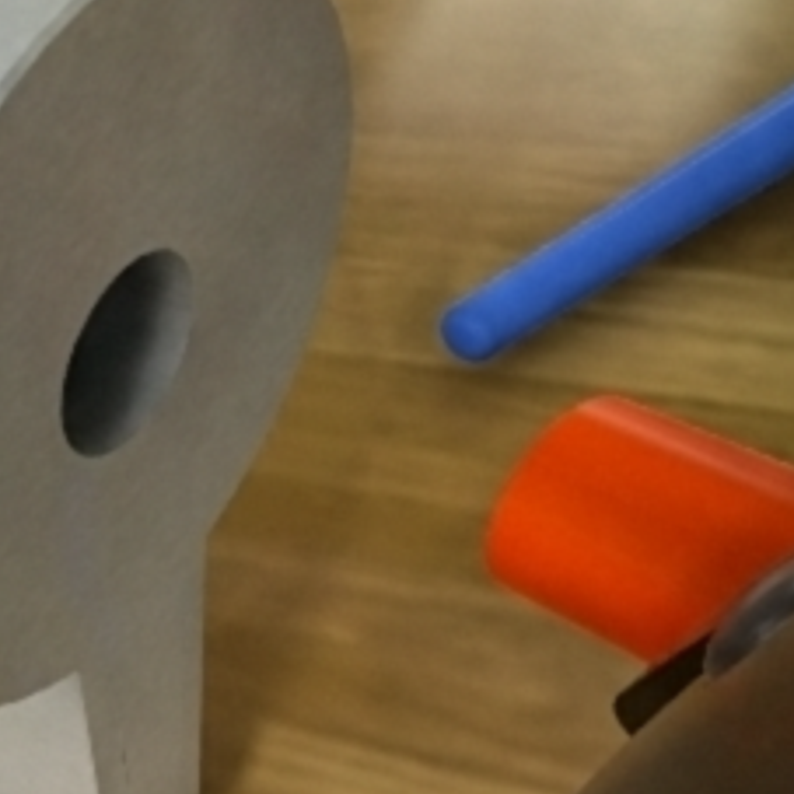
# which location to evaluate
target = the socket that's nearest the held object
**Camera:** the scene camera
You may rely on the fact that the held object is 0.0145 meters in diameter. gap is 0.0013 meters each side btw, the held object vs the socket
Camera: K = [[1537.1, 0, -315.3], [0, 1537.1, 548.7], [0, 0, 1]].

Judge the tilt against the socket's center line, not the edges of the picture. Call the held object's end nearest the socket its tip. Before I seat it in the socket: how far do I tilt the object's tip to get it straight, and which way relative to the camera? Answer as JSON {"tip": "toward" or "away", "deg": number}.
{"tip": "toward", "deg": 12}
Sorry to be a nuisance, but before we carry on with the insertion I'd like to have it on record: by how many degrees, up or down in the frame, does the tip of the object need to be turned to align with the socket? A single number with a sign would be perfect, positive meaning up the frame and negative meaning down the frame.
-4°
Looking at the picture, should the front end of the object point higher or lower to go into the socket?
lower
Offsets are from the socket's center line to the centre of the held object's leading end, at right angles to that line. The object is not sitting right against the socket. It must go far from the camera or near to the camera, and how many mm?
Near to the camera, by 5 mm.
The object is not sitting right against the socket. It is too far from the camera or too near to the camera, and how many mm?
Too far from the camera, by 5 mm.
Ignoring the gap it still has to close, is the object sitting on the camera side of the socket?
No
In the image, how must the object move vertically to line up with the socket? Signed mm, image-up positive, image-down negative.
-2 mm
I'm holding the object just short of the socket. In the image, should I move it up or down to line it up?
down
